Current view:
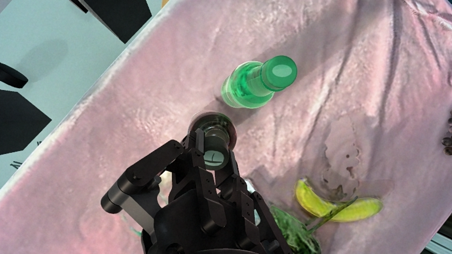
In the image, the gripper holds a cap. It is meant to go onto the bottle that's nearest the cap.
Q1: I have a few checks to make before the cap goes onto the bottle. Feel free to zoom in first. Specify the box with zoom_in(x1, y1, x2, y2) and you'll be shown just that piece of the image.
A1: zoom_in(170, 80, 270, 180)
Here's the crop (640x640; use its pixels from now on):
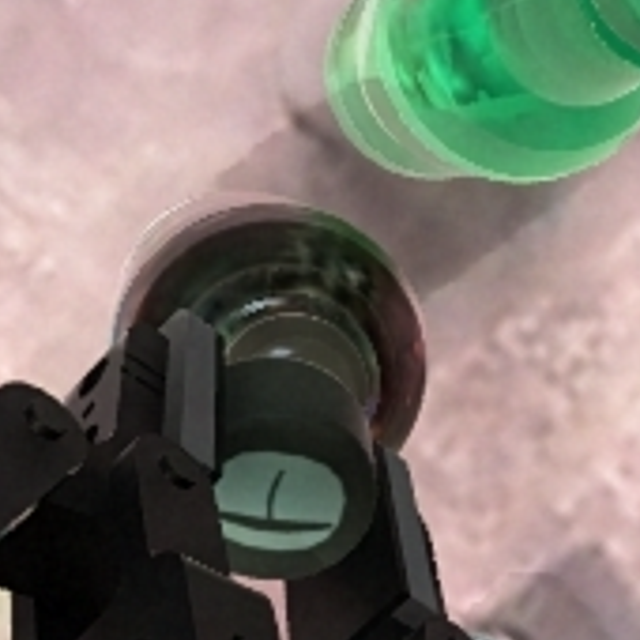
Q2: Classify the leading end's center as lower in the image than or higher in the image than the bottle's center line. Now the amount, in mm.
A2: 2.1 mm lower
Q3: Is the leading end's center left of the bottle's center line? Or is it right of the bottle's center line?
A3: left
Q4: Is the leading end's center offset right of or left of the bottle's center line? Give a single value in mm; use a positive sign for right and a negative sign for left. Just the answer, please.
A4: -7.6
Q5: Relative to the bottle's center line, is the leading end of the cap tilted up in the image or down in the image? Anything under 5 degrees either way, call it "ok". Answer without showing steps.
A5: up
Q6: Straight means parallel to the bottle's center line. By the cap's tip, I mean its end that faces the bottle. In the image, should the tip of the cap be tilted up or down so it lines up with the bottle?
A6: down
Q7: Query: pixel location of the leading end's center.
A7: [270, 437]
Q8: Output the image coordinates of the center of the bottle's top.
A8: [297, 395]
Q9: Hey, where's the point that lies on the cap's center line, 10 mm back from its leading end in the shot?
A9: [272, 479]
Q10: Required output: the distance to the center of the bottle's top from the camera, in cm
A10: 25.4 cm
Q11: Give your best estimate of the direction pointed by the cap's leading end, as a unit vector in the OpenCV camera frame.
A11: [-0.08, -0.50, 0.86]
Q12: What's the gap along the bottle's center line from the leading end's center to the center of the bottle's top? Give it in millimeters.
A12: Hard to tell from nearly end-on: about 21 to 47 mm. A side view would help.
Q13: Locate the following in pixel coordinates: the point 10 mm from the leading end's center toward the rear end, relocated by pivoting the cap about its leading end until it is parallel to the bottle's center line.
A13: [276, 447]
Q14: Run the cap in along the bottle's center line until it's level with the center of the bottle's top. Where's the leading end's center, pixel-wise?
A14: [252, 408]
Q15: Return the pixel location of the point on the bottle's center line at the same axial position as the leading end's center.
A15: [322, 422]
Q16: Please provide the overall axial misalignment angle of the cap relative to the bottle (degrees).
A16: 27.3
